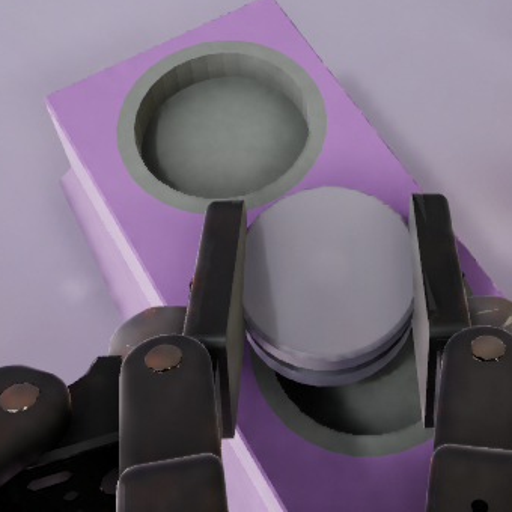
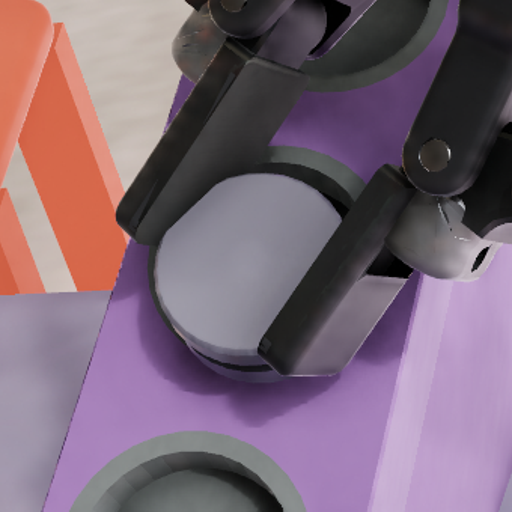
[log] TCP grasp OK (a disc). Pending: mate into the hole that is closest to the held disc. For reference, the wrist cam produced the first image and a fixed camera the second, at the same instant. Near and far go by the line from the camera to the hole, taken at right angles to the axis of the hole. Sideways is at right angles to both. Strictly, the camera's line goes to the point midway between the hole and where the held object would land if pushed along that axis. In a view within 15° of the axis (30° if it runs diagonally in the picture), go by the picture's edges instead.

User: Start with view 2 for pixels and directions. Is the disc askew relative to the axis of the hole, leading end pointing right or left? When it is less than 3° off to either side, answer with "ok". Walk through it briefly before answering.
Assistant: Leading end at (268, 295)
10 mm back along its center line: (257, 273)
If it were straight, that would be at (256, 272)
The difference has a component of 0.0 px right
At about 5.77 px/mm, that's 0.0 / 5.77 = 0.0 mm
Its rear end leans asin(0.0 / 10) = 0° that way
=> ok
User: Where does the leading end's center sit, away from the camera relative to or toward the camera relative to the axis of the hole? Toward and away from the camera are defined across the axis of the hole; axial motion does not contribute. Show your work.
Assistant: View 2: leading end at (268, 295), hole at (266, 252)
View 1: leading end at (329, 301), hole at (368, 335)
Let g be the gap along the axis, d the offset away from view 2's camera, and s the offset to the right in view 2
s ≈ -3.1 mm
In view 2 it looks -7.2 mm out along the axis: 0.47 g + 0.88 d + 0.01 s = -7.2
In view 1 it looks -8.2 mm across the axis (right is positive): 0.97 d - 0.23 s = -8.2
Solving: g = 2.0 mm, d = -9.2 mm
=> Toward
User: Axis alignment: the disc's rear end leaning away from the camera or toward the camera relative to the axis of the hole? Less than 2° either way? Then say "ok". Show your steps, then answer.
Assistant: If it were straight, the disc would be seen about 26° from end-on
It's seen about 26° from end-on
Its rear end leans 26 - 26 = 0°
=> ok
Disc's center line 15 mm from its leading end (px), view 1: (328, 268)
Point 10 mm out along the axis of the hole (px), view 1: (370, 315)
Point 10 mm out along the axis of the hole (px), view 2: (255, 228)
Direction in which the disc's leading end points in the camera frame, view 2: [0.16, 0.47, 0.87]
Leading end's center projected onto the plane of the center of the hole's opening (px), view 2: (270, 300)
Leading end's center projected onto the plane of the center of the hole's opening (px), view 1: (329, 305)
